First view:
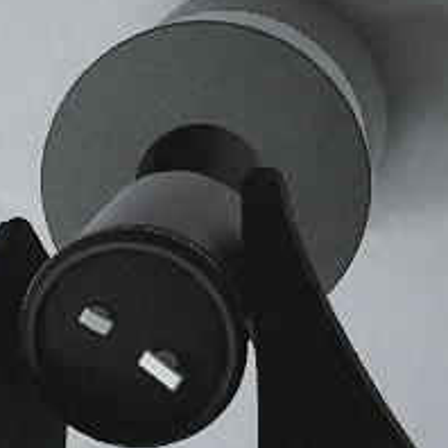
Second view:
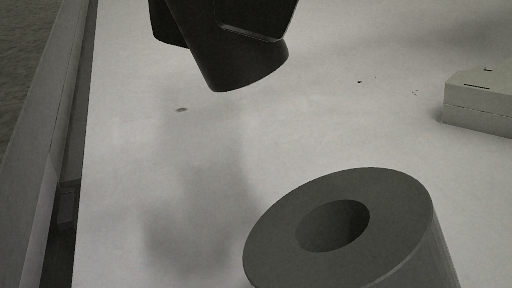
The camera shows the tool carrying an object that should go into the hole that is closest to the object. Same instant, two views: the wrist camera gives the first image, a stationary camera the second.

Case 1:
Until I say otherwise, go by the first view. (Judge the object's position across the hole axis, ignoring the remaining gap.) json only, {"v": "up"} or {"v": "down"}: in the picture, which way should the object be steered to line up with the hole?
{"v": "down"}
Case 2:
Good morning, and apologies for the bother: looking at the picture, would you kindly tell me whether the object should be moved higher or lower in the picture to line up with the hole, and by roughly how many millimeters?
Lower, by 2.3 mm
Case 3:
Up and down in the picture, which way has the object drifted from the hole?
Up
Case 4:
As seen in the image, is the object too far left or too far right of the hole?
Too far right
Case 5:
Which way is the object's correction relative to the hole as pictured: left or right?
Left
